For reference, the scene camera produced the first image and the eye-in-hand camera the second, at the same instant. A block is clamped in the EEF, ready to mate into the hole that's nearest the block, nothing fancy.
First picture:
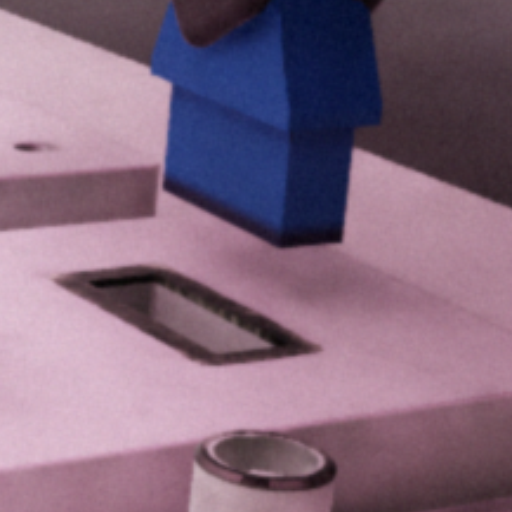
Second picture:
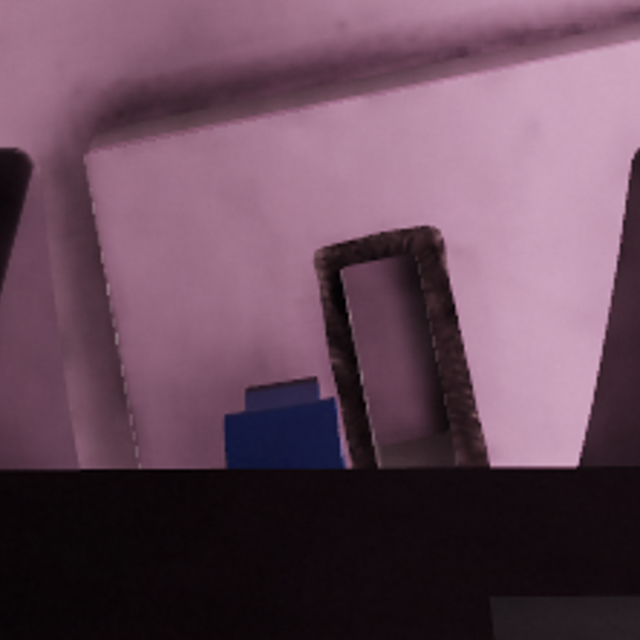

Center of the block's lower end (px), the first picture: x=249, y=214
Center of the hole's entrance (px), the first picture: x=183, y=311
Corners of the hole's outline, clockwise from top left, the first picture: x=83, y=281, x=155, y=273, x=291, y=345, x=215, y=354
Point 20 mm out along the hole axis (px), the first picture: x=207, y=75
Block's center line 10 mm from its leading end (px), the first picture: x=260, y=102
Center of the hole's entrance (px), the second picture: x=399, y=368
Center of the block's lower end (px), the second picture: x=297, y=491
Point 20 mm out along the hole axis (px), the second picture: x=413, y=449
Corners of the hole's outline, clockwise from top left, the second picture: x=338, y=267, x=417, y=251, x=461, y=471, x=381, y=488
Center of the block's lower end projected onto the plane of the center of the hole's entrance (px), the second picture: x=297, y=467
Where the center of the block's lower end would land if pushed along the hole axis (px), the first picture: x=242, y=276

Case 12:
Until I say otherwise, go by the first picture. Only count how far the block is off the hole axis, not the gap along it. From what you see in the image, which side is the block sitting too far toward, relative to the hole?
The right

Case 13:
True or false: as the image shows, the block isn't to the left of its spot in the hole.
True

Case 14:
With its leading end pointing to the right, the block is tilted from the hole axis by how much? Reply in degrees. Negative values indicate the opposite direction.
0

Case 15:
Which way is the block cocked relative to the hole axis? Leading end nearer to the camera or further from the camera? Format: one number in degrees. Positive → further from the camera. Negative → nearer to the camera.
0

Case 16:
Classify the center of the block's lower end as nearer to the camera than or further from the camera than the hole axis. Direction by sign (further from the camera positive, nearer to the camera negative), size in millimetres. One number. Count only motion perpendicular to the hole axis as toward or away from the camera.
11.7

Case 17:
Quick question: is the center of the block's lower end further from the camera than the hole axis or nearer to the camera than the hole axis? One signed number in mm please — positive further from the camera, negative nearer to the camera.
11.7

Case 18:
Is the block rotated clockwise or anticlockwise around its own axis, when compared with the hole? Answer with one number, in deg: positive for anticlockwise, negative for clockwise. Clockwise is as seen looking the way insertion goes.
-2

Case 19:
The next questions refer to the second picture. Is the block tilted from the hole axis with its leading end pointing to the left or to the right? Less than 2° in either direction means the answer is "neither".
neither
